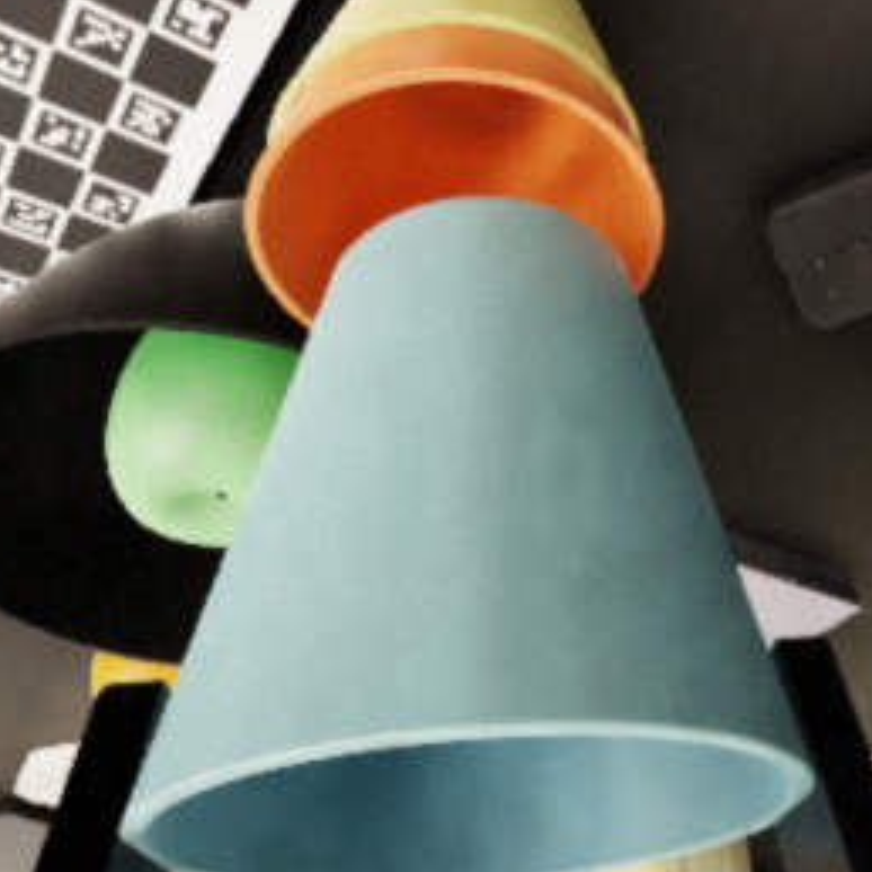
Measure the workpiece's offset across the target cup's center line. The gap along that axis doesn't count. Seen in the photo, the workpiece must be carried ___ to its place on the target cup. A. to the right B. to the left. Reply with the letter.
B
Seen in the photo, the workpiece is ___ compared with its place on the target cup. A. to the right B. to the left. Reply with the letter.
A
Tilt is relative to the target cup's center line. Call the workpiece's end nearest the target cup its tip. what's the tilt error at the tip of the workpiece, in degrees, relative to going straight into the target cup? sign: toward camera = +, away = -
+2°
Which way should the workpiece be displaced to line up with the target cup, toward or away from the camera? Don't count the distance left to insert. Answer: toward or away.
toward
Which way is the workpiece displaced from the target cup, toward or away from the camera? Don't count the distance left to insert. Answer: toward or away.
away
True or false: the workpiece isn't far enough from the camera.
False
